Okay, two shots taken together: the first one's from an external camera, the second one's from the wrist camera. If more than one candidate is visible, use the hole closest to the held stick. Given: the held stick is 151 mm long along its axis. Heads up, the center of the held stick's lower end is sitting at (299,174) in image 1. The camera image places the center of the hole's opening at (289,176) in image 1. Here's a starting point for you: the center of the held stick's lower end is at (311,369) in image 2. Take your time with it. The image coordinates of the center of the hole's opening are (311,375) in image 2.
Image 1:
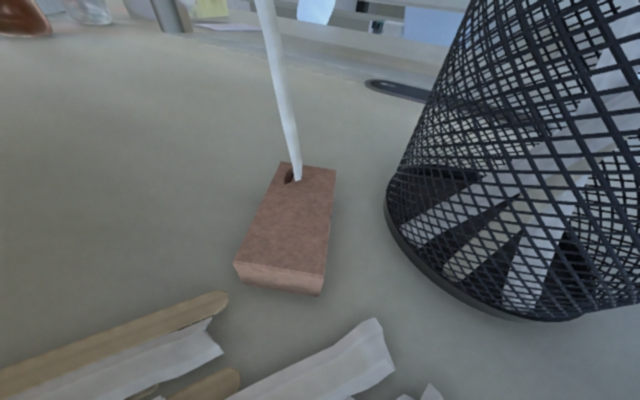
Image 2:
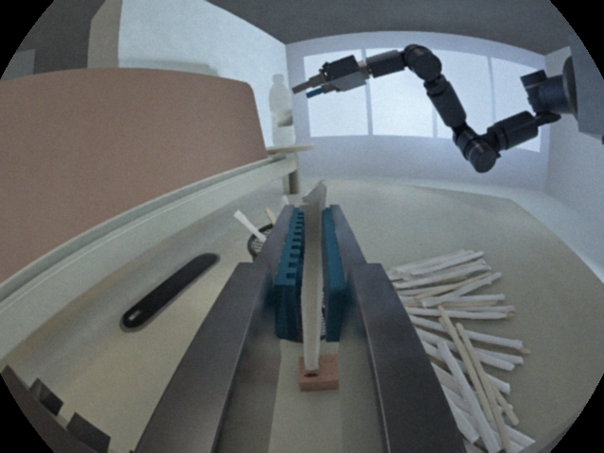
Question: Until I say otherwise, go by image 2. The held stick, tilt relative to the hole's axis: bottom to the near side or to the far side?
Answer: Far side

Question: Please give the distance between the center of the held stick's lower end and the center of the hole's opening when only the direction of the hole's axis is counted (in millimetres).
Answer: 2.4 mm

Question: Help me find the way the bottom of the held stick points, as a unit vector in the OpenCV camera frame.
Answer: [0.03, 0.84, 0.54]

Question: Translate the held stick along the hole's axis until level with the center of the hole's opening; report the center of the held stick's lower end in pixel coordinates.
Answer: (311,370)

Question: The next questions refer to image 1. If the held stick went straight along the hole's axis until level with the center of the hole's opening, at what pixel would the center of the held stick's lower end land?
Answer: (299,178)

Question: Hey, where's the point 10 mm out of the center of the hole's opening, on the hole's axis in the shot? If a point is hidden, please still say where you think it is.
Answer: (288,156)

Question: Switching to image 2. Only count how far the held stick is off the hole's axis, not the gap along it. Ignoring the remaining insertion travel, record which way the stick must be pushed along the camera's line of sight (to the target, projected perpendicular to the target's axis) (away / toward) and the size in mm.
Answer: Toward, 4.5 mm

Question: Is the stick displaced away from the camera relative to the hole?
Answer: Yes

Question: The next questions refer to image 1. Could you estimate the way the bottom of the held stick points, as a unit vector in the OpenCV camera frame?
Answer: [0.08, 0.66, 0.75]

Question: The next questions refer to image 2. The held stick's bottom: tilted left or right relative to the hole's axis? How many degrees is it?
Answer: Left, 3°

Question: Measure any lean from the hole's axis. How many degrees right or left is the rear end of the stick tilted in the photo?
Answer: 3° right.

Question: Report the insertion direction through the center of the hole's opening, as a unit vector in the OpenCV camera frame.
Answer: [0.08, 0.92, 0.39]

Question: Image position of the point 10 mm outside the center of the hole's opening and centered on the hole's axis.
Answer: (310,368)

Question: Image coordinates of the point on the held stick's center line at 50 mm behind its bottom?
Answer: (312,339)

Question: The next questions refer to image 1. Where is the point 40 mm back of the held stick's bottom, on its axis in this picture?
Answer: (274,57)

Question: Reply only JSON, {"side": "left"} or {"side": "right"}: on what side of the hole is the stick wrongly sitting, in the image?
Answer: {"side": "right"}

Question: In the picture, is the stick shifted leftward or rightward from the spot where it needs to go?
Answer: It's shifted rightward.

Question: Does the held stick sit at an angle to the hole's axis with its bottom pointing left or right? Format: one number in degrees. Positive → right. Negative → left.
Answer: +10

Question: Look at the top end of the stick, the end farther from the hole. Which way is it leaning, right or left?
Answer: Left

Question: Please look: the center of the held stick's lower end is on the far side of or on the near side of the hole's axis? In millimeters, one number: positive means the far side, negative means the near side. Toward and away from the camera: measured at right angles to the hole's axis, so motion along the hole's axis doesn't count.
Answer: -1.7
